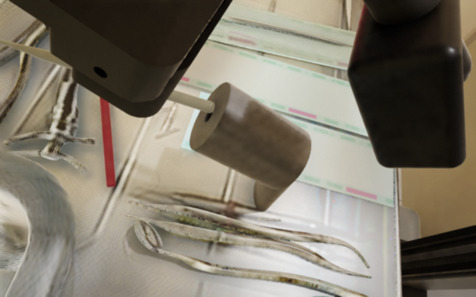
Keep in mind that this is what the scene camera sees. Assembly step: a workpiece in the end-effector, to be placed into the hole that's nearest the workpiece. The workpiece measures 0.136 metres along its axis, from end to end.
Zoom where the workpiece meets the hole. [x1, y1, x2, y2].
[170, 40, 270, 140]
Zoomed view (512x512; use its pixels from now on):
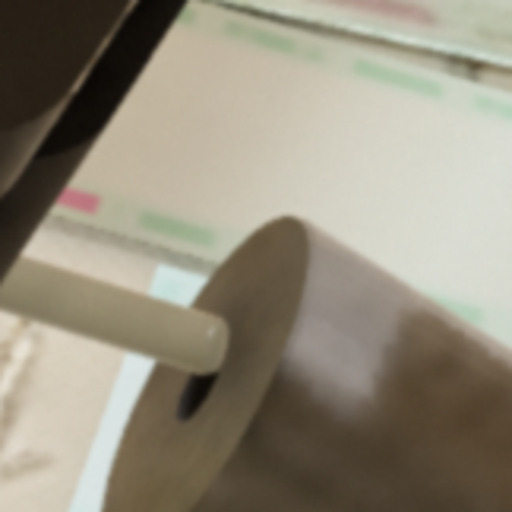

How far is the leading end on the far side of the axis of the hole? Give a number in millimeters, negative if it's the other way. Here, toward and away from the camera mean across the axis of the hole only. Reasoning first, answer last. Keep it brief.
Leading end at (219, 349), hole at (198, 386)
Gap along the axis ≈ 2.1 mm
Pushed straight in, it lands at (239, 360)
Its miss has a component of 23.4 px toward the camera
Scale that way ≈ 3.25 px/mm
Offset = 23.4 / 3.25 = 7.2 mm
Final answer: -7.2

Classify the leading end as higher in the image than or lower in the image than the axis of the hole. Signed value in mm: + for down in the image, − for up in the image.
-3.8

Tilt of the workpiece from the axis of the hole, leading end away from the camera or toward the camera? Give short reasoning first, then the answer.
If it were straight, the workpiece would be seen about 73° from end-on
It's seen about 105° from end-on
Its tail end leans 105 - 73 = 32° away from the camera, so its leading end points toward the camera
Final answer: toward

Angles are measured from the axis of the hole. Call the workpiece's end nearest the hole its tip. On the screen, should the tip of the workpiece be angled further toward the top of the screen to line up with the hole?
No

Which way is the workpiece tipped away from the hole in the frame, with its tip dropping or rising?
rising
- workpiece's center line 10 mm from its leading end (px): (115, 315)
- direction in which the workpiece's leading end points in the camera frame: [0.94, 0.31, -0.15]
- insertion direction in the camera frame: [0.81, 0.42, 0.41]
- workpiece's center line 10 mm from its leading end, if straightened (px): (121, 292)
